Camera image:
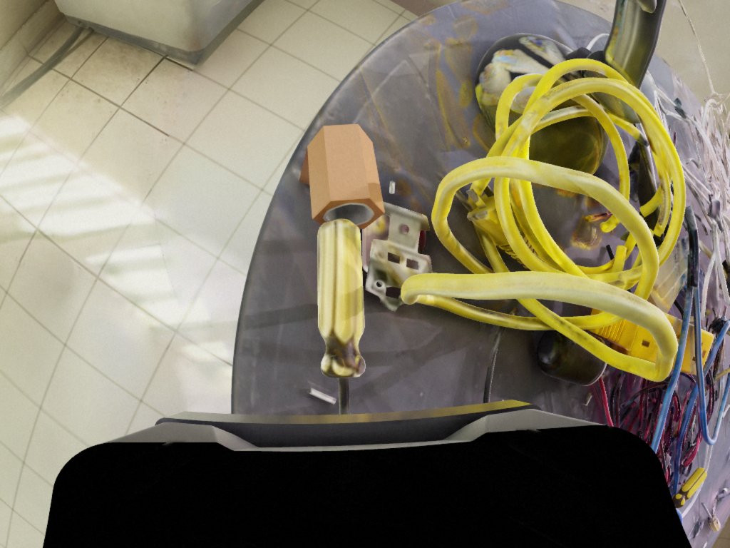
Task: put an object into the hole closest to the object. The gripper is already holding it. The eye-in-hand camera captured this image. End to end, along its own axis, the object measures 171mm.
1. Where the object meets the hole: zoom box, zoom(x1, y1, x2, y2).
zoom(220, 160, 420, 360)
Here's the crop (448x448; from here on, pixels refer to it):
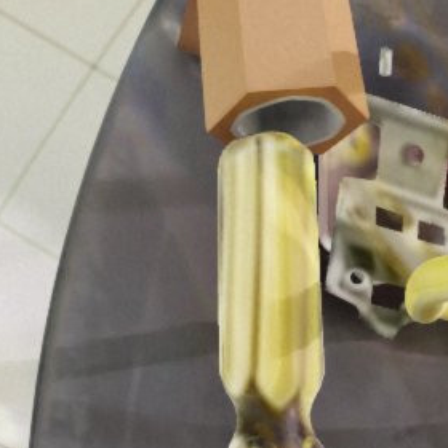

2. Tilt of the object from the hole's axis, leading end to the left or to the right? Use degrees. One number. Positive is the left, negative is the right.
-4

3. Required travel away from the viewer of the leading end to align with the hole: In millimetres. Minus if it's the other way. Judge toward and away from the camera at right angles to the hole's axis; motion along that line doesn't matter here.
0

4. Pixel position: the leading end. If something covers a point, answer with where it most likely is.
(265, 141)

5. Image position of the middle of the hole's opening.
(288, 125)

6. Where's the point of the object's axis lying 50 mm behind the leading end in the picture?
(273, 400)

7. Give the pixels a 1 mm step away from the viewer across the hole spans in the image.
2.5

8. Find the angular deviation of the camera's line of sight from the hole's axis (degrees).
61 degrees

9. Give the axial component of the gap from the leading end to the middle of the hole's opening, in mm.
3 mm

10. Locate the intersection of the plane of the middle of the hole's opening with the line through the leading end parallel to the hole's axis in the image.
(264, 127)

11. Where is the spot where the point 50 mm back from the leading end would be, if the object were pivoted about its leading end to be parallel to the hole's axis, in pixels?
(295, 397)

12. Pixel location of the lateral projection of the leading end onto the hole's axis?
(290, 138)

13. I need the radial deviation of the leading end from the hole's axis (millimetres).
5 mm
